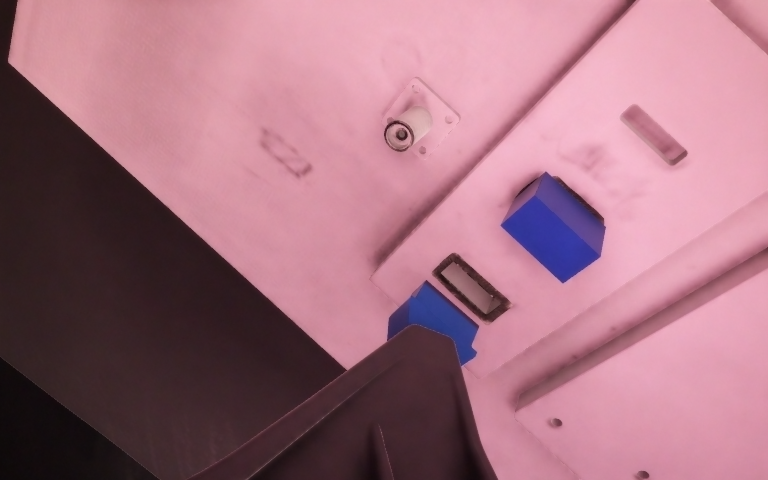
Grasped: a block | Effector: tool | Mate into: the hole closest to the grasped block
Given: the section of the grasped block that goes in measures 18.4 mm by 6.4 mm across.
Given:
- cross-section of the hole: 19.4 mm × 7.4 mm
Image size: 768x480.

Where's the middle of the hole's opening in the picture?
(470,288)
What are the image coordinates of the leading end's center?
(445,309)
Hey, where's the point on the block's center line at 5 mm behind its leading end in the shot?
(439,320)
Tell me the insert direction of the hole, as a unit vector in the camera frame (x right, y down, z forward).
[0.40, -0.45, 0.80]
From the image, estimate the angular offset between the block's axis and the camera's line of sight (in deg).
40 degrees
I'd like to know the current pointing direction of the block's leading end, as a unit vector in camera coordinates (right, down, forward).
[0.38, -0.47, 0.80]
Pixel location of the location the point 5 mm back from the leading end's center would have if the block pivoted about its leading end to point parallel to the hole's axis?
(439,320)
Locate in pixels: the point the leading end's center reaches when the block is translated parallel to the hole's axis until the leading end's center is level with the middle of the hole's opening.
(468,267)
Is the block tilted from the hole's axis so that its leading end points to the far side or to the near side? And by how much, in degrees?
0 degrees
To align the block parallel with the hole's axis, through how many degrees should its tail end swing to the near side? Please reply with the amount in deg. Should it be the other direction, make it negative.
0
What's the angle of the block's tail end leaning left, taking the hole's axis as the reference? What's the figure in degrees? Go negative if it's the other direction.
-1
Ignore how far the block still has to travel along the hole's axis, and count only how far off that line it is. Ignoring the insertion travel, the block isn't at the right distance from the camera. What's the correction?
Move it farther from the camera.
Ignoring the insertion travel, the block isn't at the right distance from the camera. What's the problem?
It's too close to the camera.
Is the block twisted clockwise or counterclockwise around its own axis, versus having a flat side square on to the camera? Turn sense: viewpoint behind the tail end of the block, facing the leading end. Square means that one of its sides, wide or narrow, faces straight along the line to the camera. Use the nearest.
clockwise
